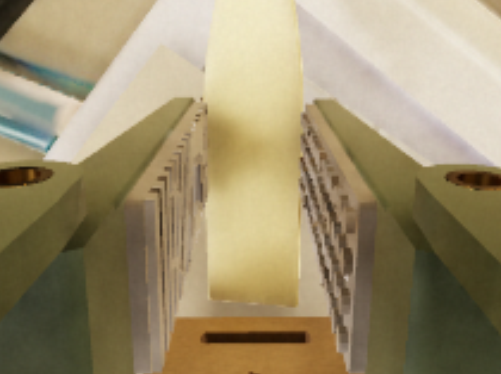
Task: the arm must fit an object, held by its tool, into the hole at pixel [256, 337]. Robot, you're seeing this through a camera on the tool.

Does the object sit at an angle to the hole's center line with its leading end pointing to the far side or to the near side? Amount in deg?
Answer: 2° to the far side
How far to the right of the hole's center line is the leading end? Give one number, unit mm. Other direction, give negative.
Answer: -0.7
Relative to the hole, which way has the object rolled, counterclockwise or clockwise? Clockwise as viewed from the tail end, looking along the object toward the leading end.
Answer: Clockwise
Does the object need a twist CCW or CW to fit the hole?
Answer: It needs a 9° twist CCW.
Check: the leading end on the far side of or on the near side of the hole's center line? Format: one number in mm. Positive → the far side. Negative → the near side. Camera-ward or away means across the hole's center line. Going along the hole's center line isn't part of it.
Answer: +16.4
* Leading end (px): (253, 302)
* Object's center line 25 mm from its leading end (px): (253, 206)
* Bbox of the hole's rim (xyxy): [199, 331, 312, 343]
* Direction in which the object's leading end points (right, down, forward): [-0.01, 0.98, 0.22]
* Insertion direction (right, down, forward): [-0.01, 0.98, 0.19]
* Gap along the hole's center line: 0.5 mm
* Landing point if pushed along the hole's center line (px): (253, 304)
